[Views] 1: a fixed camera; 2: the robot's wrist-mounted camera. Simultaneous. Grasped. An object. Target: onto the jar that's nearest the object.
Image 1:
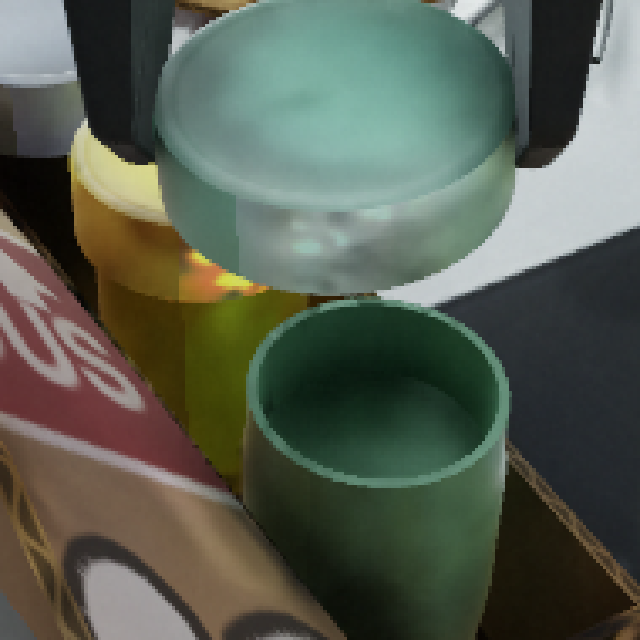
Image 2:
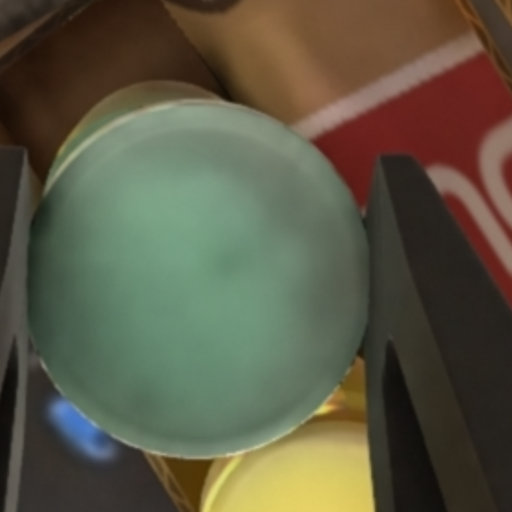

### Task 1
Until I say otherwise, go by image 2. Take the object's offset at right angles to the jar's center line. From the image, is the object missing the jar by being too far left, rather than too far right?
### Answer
No
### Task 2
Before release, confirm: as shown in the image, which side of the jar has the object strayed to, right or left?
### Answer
Right
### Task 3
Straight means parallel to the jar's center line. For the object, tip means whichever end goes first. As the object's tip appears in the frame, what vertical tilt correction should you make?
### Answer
Tip tilted up
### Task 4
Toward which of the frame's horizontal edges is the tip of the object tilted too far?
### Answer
Toward the bottom edge
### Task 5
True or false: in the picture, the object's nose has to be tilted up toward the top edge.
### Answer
True
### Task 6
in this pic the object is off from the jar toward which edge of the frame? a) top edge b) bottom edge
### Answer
a
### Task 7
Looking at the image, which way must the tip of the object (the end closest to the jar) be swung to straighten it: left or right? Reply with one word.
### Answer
right
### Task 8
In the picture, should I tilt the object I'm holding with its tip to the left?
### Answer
No
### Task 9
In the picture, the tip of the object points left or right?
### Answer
left
